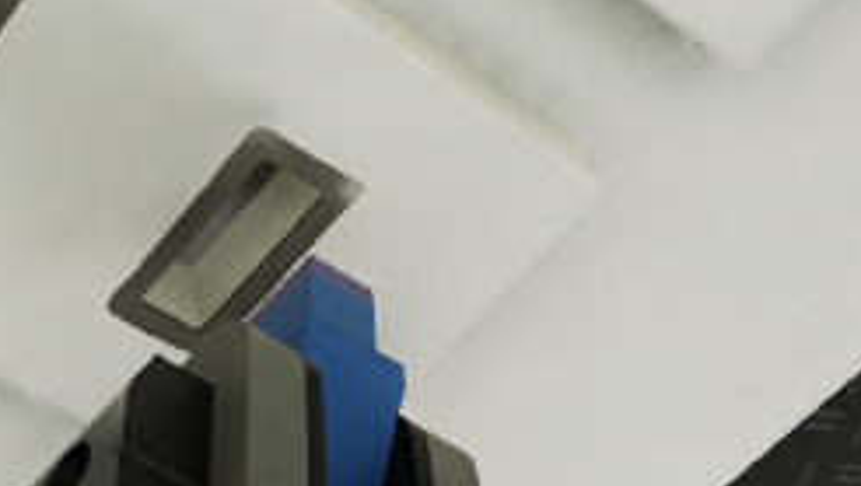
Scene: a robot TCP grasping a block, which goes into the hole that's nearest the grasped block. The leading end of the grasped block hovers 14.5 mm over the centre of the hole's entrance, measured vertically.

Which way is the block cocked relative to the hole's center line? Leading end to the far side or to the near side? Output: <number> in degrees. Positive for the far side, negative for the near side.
-1
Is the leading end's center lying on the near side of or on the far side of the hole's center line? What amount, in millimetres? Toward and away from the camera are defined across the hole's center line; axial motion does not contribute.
0 mm
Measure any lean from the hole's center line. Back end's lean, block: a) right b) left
b
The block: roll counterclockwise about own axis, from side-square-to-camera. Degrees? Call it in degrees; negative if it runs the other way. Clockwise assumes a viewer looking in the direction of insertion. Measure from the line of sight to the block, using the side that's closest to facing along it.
-36
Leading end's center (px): (276, 339)
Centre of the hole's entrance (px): (231, 249)
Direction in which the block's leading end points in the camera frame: [-0.01, -0.62, 0.78]
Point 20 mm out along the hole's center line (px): (257, 390)
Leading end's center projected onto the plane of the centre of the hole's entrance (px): (256, 241)
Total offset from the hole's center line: 2 mm
